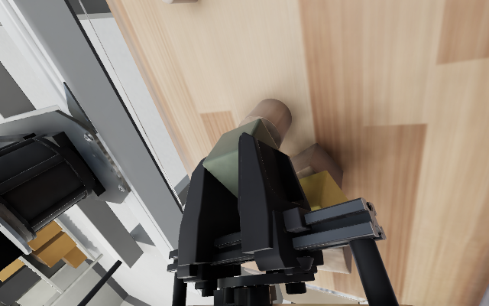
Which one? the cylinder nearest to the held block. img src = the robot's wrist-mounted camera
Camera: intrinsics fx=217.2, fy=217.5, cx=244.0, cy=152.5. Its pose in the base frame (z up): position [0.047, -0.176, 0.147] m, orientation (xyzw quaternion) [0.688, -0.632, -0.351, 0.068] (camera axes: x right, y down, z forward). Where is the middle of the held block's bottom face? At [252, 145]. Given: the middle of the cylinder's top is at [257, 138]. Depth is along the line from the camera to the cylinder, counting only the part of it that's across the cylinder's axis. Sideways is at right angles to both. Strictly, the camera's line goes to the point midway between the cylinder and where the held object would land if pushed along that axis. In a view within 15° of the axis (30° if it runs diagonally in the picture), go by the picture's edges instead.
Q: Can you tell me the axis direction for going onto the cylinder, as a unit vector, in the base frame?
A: [0.00, 0.00, -1.00]
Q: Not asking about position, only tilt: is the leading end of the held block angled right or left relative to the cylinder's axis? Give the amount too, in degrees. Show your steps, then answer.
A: Leading end at [252, 145]
20 mm back along its center line: [242, 168]
If it were straight, that would be at [237, 166]
The difference has a component of 5.5 px right
At about 1.99 px/mm, that's 5.5 / 1.99 = 2.8 mm
Its tail end leans asin(2.8 / 20) = 8° that way, so its leading end points left
=> 8° left
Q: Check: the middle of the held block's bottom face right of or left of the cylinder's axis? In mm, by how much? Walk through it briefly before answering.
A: Leading end at [252, 145], cylinder at [257, 138]
Gap along the axis ≈ 9.2 mm
Pushed straight on, it lands at [258, 137]
Its miss has a component of 0.2 px right
Scale that way ≈ 1.66 px/mm
Offset = 0.2 / 1.66 = 0.1 mm
=> 0.1 mm right
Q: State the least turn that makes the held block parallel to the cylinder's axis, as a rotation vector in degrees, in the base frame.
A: [-8, 3, 0]
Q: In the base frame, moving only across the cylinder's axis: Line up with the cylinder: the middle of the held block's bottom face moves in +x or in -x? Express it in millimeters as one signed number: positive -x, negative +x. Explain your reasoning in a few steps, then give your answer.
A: Move right ≈ -0.1 mm, along [-0.51, -0.86, 0.00]
Move away from the camera ≈ 0.3 mm, along [-0.86, 0.51, 0.00]
x: -0.1 × -0.51 + 0.3 × -0.86 = -0.2 mm
=> 0.2
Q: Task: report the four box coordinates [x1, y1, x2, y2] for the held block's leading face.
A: [221, 117, 284, 169]
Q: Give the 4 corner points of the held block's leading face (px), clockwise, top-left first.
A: [221, 133], [260, 117], [284, 158], [245, 169]
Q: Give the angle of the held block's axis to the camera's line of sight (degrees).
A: 38
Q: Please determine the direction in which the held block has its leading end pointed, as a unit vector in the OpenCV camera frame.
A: [0.27, -0.60, 0.76]
